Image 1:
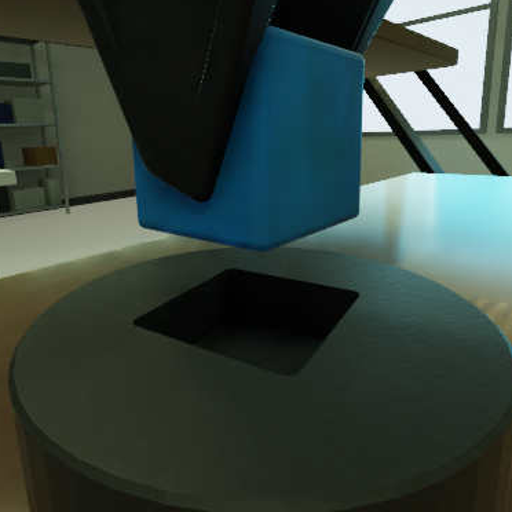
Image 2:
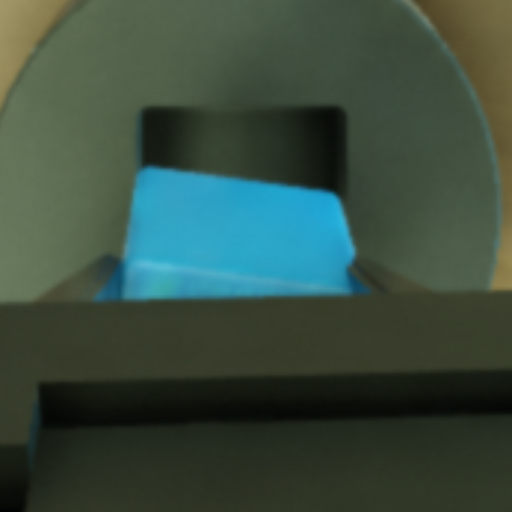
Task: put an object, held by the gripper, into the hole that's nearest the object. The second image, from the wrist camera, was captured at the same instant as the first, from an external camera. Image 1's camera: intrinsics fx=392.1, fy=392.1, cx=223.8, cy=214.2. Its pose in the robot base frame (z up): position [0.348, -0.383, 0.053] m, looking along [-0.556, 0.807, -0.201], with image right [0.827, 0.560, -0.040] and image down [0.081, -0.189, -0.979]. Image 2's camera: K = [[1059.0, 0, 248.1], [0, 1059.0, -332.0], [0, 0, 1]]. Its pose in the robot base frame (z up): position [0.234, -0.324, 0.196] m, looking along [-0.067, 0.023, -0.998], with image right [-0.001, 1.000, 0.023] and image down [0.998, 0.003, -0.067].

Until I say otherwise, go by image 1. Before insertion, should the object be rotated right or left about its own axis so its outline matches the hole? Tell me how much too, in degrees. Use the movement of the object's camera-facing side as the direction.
right, 9°
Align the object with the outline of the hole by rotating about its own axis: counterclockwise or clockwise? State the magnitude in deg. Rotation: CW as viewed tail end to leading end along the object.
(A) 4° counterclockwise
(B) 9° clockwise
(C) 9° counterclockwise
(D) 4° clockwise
C
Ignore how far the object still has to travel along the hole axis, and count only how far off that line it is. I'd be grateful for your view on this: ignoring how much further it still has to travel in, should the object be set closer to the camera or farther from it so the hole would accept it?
farther
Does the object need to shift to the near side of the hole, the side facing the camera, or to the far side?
far
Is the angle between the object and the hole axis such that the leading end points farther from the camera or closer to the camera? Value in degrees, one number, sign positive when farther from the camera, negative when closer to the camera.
-1
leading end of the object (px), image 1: (250,223)
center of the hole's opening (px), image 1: (252,306)
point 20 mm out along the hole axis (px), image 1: (249,207)
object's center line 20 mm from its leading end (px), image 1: (247,108)
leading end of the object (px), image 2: (225,276)
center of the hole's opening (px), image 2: (241,210)
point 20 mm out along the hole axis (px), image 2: (243,272)
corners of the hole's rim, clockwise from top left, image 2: (135,106), (347,105), (348,315), (134,318)
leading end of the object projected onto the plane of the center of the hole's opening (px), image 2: (225,221)
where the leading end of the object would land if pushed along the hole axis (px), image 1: (252,313)
